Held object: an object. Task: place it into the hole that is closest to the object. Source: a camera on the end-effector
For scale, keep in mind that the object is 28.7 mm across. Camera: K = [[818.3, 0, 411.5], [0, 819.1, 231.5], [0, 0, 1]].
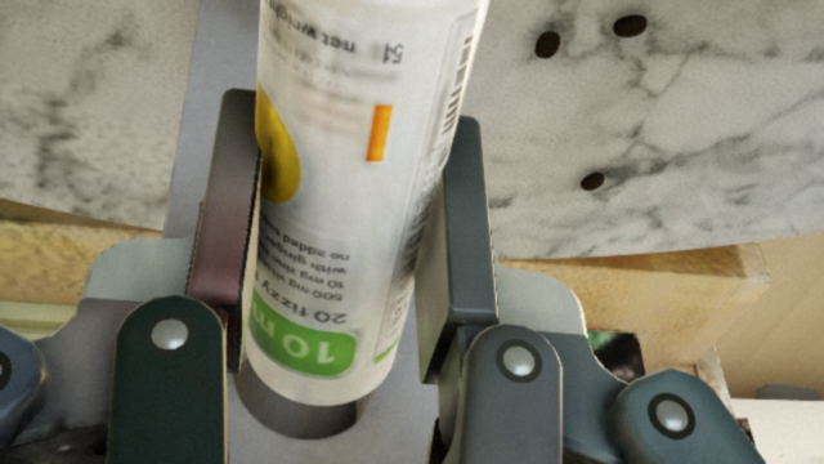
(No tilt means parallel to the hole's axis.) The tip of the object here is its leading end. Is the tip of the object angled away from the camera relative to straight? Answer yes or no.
no
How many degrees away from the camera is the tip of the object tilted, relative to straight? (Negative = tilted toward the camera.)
-4°
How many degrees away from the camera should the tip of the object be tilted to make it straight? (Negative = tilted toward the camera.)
4°
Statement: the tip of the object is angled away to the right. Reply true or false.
true
